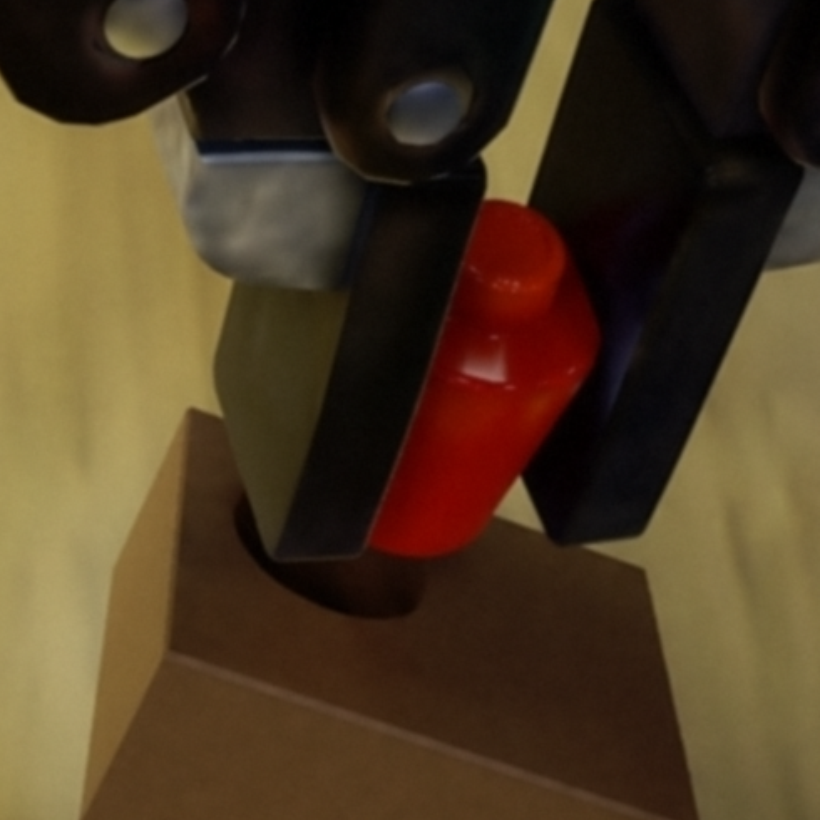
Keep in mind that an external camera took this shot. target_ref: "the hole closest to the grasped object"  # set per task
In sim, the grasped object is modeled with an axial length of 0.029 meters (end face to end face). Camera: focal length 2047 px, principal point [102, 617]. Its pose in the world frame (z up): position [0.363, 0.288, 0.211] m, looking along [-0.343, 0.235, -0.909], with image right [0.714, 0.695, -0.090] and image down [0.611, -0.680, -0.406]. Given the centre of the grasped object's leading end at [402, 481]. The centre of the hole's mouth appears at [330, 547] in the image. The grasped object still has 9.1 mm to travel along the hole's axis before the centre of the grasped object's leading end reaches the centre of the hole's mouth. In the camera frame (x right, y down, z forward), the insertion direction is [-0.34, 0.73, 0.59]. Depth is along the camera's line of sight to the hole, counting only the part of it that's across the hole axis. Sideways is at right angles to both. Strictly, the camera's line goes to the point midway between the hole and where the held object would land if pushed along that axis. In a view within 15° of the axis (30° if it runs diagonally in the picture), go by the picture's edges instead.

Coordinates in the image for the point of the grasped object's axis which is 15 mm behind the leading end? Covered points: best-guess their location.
[453, 364]
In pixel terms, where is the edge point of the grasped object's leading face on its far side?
[434, 416]
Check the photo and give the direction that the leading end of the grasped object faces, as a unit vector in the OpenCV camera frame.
[-0.14, 0.53, 0.84]
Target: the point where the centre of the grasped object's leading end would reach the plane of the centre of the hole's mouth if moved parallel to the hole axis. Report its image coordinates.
[356, 563]
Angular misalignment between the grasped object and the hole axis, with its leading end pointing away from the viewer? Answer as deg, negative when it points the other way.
21.2
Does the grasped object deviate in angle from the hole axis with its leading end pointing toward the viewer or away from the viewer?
away
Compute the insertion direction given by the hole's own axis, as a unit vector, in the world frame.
[0.00, -0.59, -0.81]
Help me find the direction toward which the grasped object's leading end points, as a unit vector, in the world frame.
[-0.06, -0.26, -0.96]
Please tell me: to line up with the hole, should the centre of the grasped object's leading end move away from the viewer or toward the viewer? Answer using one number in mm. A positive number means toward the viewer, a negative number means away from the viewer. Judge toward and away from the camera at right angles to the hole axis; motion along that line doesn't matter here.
-0.4
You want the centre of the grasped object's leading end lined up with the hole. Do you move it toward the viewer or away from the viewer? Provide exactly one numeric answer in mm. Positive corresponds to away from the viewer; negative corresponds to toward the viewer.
0.4
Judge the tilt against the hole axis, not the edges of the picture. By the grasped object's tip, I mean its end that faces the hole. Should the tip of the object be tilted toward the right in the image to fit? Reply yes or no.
no
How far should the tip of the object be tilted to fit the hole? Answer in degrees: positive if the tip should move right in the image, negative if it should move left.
-3.5°
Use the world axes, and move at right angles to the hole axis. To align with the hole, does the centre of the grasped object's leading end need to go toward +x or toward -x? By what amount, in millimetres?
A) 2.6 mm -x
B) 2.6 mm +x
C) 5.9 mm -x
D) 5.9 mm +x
A
